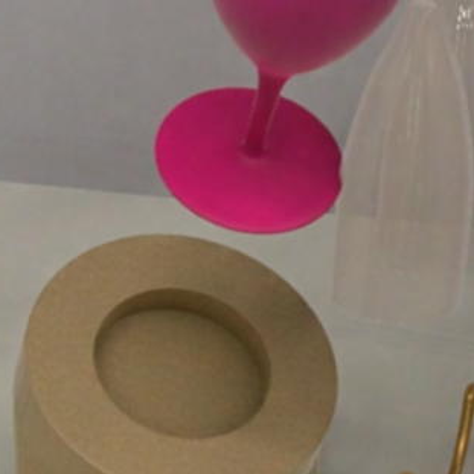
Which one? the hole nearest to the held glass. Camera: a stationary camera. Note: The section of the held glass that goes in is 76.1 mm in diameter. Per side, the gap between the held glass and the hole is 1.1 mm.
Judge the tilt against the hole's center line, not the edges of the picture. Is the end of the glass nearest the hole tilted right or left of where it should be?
right

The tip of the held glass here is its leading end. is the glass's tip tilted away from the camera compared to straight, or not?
no
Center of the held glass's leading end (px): (249, 161)
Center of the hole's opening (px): (182, 362)
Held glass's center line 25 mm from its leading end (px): (260, 118)
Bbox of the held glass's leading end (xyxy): [153, 89, 343, 235]
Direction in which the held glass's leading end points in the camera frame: [-0.13, 0.59, 0.79]
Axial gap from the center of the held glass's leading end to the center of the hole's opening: 142 mm
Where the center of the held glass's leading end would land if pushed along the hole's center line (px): (177, 362)
